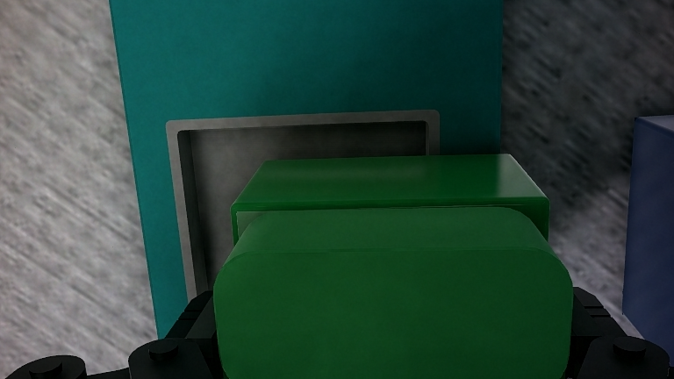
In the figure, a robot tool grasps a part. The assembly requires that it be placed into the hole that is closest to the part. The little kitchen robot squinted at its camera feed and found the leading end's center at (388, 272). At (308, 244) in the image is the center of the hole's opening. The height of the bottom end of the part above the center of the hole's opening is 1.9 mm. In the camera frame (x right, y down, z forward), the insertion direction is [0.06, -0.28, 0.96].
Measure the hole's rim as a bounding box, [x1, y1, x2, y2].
[176, 119, 431, 352]
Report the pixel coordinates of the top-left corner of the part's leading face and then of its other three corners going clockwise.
(261, 159), (513, 153), (505, 377), (278, 377)
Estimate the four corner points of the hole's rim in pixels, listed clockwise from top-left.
(176, 129), (428, 119), (431, 349), (203, 352)
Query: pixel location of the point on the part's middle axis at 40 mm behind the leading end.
(390, 352)
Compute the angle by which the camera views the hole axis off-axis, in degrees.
22 deg
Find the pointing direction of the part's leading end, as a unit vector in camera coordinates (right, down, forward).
[0.07, -0.28, 0.96]
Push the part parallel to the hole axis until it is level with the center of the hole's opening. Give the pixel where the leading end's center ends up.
(387, 269)
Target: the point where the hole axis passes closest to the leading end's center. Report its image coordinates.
(307, 246)
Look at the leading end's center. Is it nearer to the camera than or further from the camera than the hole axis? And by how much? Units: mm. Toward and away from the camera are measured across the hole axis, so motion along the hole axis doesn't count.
further, 4.6 mm
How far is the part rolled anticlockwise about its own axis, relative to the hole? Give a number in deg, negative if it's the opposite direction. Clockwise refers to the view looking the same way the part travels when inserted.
-1
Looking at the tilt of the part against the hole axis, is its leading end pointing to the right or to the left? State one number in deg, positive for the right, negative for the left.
0
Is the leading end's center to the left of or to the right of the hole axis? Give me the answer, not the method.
right
